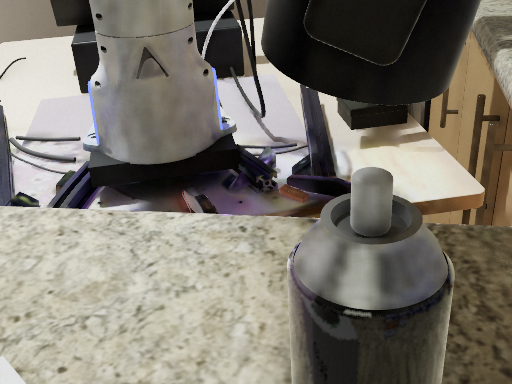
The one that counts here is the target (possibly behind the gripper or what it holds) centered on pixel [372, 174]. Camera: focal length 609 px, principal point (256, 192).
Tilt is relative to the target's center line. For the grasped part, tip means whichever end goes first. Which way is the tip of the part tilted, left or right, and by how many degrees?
Left, 12.3 degrees

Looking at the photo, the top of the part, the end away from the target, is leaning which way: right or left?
right

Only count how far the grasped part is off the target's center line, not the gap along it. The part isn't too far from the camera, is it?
Yes, it is.

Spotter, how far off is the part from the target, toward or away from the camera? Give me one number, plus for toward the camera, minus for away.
-4.1 mm

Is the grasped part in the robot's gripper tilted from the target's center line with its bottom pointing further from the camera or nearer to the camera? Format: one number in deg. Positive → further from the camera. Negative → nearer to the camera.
+7.3
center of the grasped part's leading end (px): (355, 55)
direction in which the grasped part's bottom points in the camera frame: [-0.13, 0.78, 0.62]

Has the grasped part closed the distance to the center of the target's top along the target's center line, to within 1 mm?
no
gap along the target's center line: 33.6 mm
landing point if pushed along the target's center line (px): (353, 167)
